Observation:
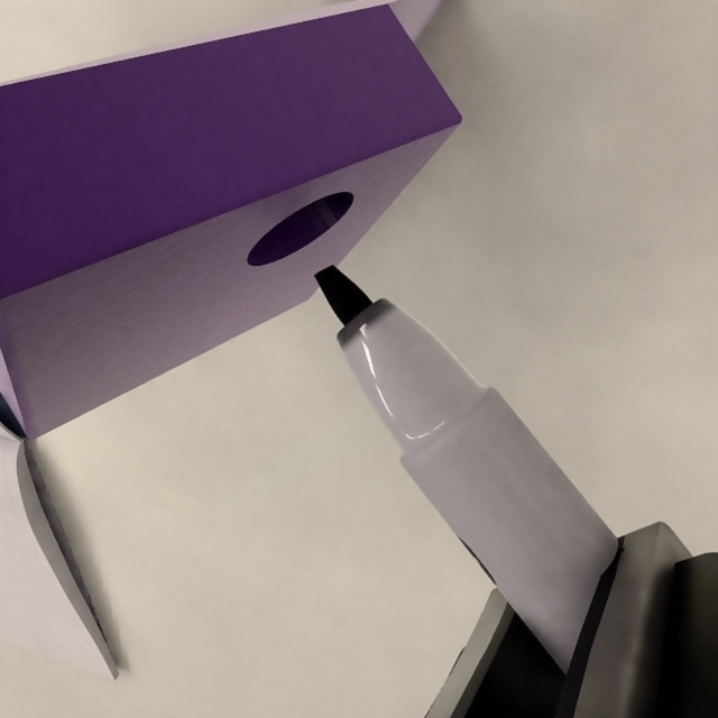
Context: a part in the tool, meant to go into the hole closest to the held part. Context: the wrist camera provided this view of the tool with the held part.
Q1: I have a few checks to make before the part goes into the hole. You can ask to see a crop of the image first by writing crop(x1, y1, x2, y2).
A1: crop(140, 170, 540, 570)
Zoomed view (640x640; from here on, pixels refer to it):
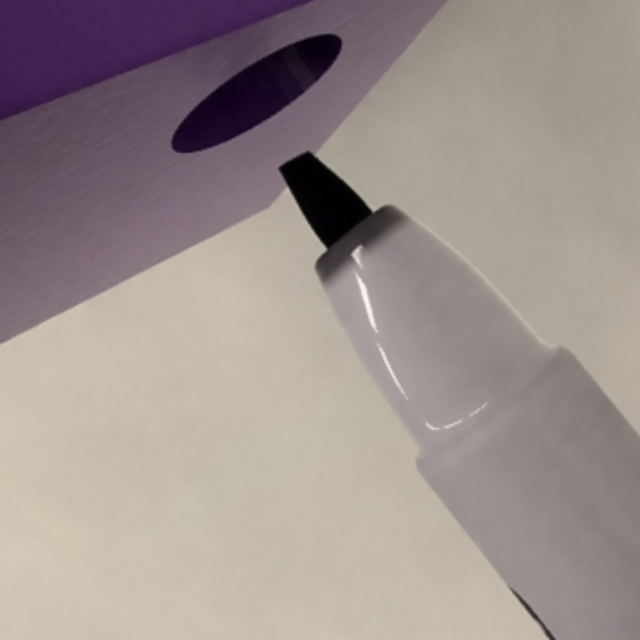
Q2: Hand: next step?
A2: Tilt the part's tail end 6° left, pivoting on its leading end. Shift the part 0.25 cm toward the camera. Then guide it straight in.
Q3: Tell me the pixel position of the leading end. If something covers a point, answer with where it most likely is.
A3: (288, 154)
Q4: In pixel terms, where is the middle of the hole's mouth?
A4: (258, 96)
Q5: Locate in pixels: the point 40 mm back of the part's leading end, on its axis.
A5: (586, 528)
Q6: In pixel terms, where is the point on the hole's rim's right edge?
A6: (342, 41)
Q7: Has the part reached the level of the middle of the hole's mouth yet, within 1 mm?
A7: No
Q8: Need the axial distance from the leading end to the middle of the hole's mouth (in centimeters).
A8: 0.49 cm
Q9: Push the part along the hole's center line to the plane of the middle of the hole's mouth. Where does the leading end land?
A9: (257, 105)
